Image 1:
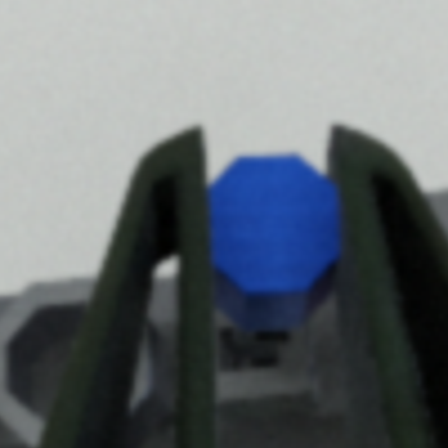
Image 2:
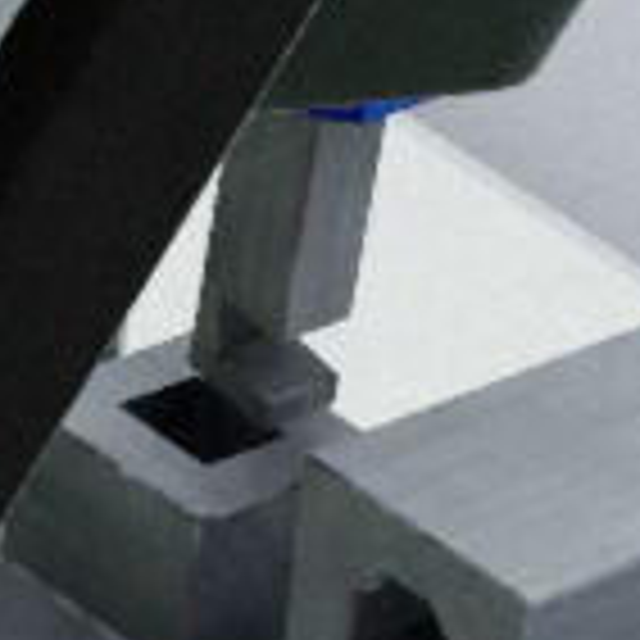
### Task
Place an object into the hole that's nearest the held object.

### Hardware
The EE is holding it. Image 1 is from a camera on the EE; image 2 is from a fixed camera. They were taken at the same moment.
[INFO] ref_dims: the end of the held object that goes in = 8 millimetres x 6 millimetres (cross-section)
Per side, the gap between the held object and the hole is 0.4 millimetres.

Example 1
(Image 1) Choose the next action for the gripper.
Tilt the object's top 7° left and 4° farther from the camera, pivoting on its bottom. Roll it 2° counterclockwise, as seen from its top. Move the object 3.0 mm left and 1.6 mm closer to the camera. Then guide it straight in.
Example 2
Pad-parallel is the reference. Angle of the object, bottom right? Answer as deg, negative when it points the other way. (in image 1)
2
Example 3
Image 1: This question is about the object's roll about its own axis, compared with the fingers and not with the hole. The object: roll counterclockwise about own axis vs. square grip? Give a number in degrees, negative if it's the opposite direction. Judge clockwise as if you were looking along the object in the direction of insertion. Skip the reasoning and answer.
1
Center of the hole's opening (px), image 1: (247, 347)
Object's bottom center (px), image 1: (261, 323)
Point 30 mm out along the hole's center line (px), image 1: (219, 281)
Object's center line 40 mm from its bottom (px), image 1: (271, 228)
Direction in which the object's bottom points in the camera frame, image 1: [0.08, 0.35, 0.93]
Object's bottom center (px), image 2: (260, 385)
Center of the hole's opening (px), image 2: (201, 420)
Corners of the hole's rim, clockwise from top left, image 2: (114, 405), (197, 374), (289, 435), (206, 467)
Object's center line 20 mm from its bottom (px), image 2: (305, 127)
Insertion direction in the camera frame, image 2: [-0.10, 0.84, 0.54]
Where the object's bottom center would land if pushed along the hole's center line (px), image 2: (256, 427)
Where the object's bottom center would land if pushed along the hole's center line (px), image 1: (263, 329)
